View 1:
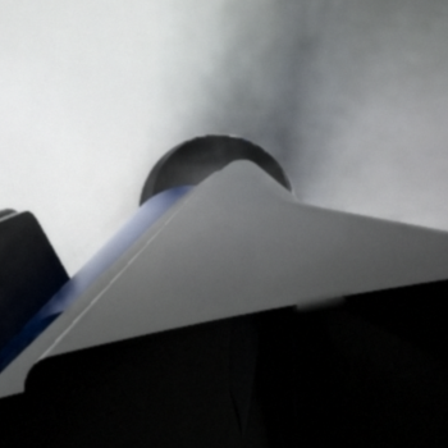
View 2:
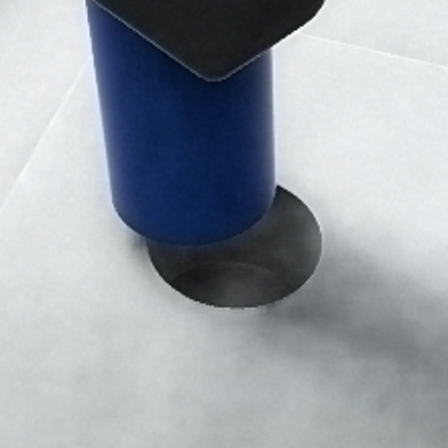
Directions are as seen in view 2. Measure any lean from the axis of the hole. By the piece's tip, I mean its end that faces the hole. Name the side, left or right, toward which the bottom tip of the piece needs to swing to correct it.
left
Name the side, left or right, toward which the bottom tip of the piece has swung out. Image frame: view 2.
right
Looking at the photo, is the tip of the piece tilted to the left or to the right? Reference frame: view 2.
To the right.
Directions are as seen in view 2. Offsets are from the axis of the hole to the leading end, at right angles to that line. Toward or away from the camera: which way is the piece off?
Away from the camera
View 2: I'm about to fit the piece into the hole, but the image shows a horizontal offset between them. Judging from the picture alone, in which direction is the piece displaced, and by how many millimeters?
Left, 4.1 mm.
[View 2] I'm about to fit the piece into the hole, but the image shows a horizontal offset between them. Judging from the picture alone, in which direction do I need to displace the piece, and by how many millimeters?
Right, 4.1 mm.
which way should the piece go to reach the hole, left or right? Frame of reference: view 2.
right
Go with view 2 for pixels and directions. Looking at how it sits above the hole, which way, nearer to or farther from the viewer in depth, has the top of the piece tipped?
Away from the viewer
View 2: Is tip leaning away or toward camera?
toward
